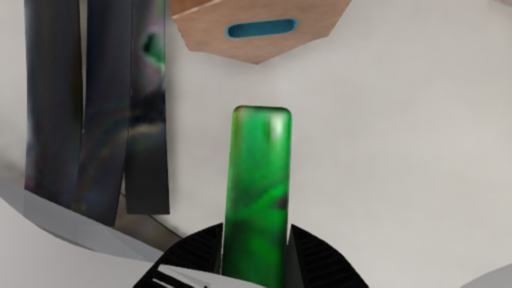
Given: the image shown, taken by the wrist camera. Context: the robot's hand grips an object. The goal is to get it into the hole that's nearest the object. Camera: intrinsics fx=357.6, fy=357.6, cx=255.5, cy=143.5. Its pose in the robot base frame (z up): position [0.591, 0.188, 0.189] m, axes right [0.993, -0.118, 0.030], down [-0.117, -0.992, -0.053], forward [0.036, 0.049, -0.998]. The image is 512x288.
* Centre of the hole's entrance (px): (261, 28)
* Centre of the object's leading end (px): (262, 107)
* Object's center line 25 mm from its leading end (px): (258, 172)
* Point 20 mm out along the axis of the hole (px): (267, 79)
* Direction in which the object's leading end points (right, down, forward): [0.07, -0.99, 0.14]
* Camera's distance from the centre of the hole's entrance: 14.6 cm
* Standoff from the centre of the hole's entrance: 30.7 mm
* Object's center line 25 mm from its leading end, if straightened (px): (270, 172)
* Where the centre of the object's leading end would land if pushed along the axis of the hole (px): (253, 29)
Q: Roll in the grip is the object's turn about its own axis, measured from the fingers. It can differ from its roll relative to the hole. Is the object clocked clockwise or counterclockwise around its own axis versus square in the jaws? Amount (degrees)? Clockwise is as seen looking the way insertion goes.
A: 7° counterclockwise
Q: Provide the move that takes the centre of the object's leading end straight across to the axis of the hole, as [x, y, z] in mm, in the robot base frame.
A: [3.1, 0.0, 0.1]
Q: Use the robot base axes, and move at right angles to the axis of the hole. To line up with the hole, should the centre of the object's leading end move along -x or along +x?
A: +x
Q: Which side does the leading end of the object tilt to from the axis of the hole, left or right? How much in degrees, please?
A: 11° right
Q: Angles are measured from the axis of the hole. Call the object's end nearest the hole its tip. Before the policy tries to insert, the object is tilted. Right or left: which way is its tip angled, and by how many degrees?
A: Right, 11 degrees
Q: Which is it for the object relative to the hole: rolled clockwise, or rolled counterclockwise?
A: Counterclockwise
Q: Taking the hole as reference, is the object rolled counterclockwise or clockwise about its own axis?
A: Counterclockwise
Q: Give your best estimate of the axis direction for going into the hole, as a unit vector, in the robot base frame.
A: [0.00, 1.00, 0.00]
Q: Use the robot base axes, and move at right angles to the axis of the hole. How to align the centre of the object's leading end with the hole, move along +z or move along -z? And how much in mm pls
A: 0.1 mm +z
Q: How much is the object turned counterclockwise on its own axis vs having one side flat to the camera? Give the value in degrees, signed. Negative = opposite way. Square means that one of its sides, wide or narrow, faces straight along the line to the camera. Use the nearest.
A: +5
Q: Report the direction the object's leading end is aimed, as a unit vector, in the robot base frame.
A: [0.19, 0.98, -0.09]
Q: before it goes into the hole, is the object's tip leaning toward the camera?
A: no
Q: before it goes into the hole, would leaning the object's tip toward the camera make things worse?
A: no
